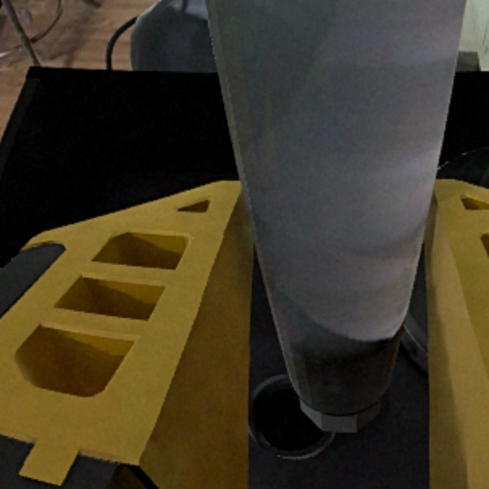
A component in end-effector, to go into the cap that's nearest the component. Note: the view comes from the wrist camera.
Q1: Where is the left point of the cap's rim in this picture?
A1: (250, 412)

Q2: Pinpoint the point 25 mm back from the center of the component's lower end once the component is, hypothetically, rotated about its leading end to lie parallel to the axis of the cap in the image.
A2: (339, 383)

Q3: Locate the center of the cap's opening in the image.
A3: (289, 414)

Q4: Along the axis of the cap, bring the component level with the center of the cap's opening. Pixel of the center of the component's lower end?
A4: (342, 406)

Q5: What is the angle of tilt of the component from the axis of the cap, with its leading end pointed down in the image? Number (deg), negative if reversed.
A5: 14

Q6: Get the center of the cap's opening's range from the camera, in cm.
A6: 18.1 cm

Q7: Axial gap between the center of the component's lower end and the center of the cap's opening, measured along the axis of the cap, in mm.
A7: Hard to tell when looking along the axis: probably 13 to 32 mm. A side view would settle it.

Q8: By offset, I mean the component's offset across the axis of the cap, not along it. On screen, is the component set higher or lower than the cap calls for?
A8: higher

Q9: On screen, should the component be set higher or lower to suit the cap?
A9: lower

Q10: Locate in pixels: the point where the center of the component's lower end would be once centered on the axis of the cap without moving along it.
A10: (282, 406)

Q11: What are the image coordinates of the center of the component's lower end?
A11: (341, 398)

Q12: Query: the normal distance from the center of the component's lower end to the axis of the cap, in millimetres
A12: 14.9
